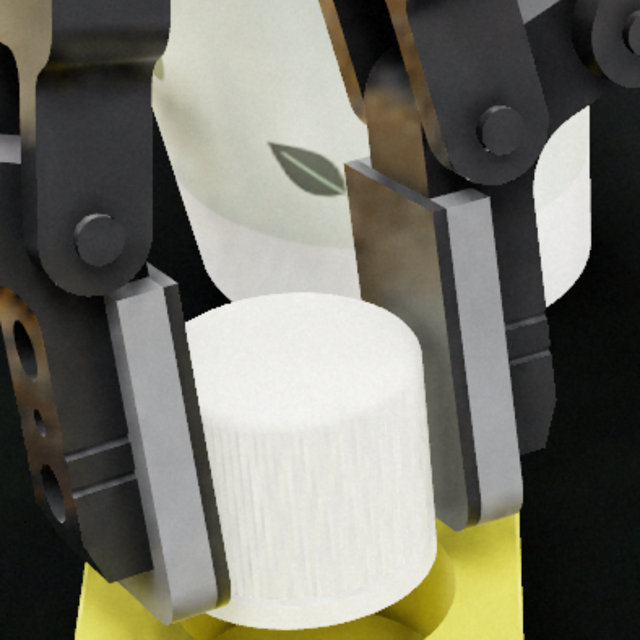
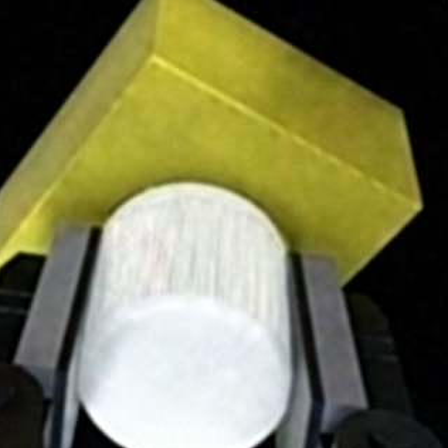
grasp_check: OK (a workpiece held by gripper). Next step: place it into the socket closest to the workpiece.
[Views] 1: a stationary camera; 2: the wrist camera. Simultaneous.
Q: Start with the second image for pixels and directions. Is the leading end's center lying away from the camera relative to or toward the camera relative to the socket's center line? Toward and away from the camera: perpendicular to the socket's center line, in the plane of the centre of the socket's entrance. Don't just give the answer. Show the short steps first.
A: The second image: leading end at (190, 262), socket at (191, 260)
The first image: leading end at (303, 556), socket at (313, 584)
Let g be the gap along the axis, d the offset away from the second image's camera, and s the offset to the right in the second image
s ≈ 0.0 mm
In the second image it looks 0.3 mm out along the axis: 0.7 g + 0.72 d = 0.3
In the first image it looks 3.1 mm out along the axis: 0.8 g - 0.54 d + 0.28 s = 3.1
Solving: g = 2.5 mm, d = -2.0 mm
Final answer: Toward
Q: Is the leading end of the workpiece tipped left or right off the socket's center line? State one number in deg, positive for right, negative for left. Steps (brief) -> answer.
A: Leading end at (190, 262)
20 mm back along its center line: (184, 357)
If it were straight, that would be at (185, 368)
The difference has a component of 1.2 px left
At about 7.31 px/mm, that's 1.2 / 7.31 = 0.2 mm
Its tail end leans asin(0.2 / 20) = 1° that way, so its leading end points right
Final answer: 1
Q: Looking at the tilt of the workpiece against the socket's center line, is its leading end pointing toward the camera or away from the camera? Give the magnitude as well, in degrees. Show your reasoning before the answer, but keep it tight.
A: Leading end at (190, 262)
20 mm back along its center line: (184, 357)
If it were straight, that would be at (185, 368)
The difference has a component of 10.0 px toward the camera
At about 5.16 px/mm, that's 10.0 / 5.16 = 1.9 mm
Its tail end leans asin(1.9 / 20) = 5° that way, so its leading end points away from the camera
Final answer: Away, 5°
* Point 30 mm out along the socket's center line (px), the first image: (305, 354)
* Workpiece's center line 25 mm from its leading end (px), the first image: (283, 355)
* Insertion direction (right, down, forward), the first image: [0.01, 0.84, 0.54]
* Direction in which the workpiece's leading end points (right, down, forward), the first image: [0.07, 0.88, 0.47]
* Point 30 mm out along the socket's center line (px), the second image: (182, 425)
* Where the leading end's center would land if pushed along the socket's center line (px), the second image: (191, 250)
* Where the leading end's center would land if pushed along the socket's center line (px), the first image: (303, 574)
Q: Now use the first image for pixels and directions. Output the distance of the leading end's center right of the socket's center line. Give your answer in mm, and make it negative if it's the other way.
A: -1.0
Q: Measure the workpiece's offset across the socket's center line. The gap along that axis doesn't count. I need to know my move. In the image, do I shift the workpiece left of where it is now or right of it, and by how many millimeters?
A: Right of it, 1.0 mm
